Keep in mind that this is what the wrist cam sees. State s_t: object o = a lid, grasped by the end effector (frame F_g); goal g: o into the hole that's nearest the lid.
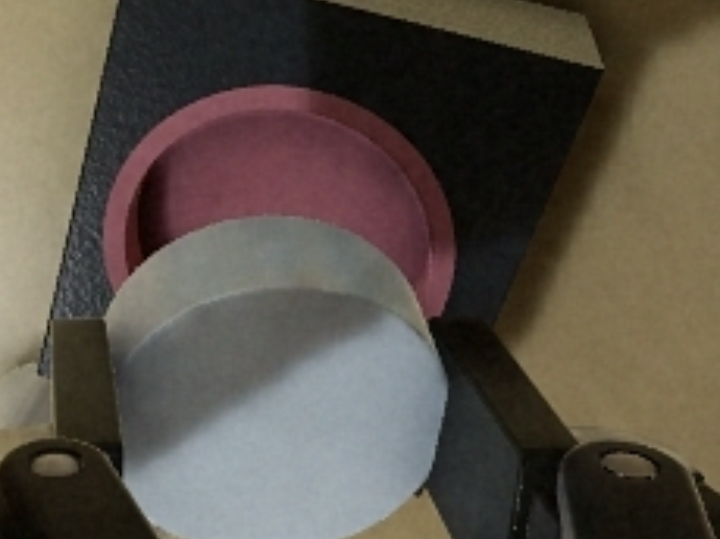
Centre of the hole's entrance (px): (271, 253)
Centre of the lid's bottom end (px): (257, 354)
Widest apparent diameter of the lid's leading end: 327 px
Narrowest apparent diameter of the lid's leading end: 258 px
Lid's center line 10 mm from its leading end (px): (266, 399)
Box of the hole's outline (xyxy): [124, 108, 430, 384]
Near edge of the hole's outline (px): (311, 113)
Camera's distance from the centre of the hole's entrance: 21.5 cm
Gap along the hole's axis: 40.9 mm
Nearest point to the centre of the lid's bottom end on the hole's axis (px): (235, 371)
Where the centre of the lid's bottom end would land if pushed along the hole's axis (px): (289, 237)

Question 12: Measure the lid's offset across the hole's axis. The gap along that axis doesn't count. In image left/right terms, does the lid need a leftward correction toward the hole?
Yes

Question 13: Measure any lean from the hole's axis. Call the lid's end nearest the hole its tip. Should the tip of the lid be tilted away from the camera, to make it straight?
Yes

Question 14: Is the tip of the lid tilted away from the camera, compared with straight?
No

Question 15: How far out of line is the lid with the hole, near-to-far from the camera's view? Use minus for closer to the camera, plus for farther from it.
-3.6 mm

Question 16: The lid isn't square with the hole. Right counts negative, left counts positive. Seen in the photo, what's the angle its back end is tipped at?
-16°

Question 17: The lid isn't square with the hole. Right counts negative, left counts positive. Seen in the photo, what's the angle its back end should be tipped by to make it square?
16°
